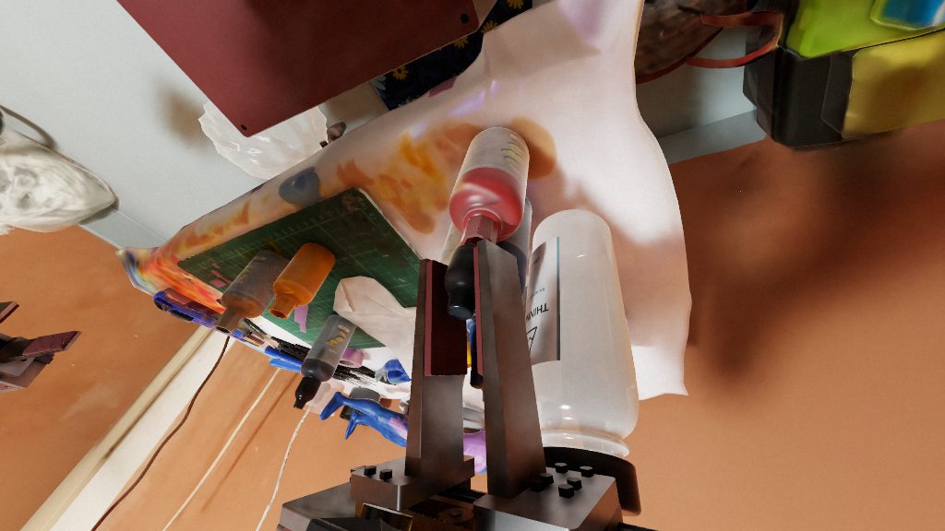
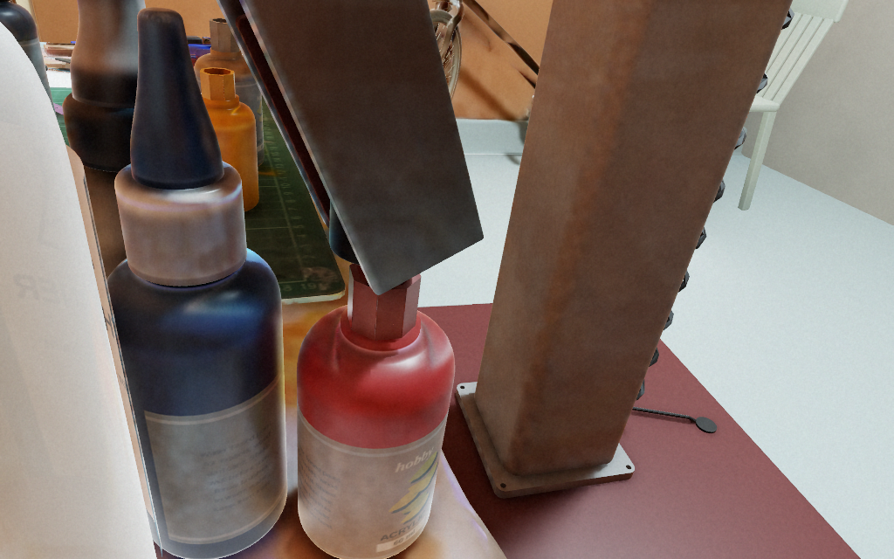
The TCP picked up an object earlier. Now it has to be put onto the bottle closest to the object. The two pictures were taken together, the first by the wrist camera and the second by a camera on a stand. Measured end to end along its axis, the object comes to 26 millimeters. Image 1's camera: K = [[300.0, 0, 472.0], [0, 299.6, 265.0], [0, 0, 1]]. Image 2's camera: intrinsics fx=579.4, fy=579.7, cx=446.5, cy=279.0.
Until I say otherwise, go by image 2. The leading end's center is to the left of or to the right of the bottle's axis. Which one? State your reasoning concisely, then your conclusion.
Leading end at (378, 245), bottle at (385, 271)
Gap along the axis ≈ 5.5 mm
Pushed straight on, it lands at (376, 269)
Its miss has a component of 9.1 px left
Scale that way ≈ 4.92 px/mm
Offset = 9.1 / 4.92 = 1.8 mm
Final answer: Left
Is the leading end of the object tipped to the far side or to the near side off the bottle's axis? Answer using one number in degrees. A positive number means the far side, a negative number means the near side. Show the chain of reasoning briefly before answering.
If it were straight, the object would be seen about 62° from end-on
It's seen about 63° from end-on
Its back end leans 63 - 62 = 1° to the far side, so its leading end points to the near side
Final answer: -1
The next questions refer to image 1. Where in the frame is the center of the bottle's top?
(477, 246)
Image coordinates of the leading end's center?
(474, 259)
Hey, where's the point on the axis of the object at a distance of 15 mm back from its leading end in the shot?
(467, 288)
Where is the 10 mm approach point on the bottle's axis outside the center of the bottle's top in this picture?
(473, 264)
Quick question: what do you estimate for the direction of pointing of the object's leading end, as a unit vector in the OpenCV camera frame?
[0.20, -0.76, 0.61]
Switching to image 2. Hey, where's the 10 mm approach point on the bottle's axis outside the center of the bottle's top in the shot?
(388, 227)
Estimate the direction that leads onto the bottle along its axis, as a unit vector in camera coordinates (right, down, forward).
[-0.12, 0.85, 0.52]
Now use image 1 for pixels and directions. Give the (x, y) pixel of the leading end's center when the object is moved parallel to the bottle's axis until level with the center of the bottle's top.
(477, 249)
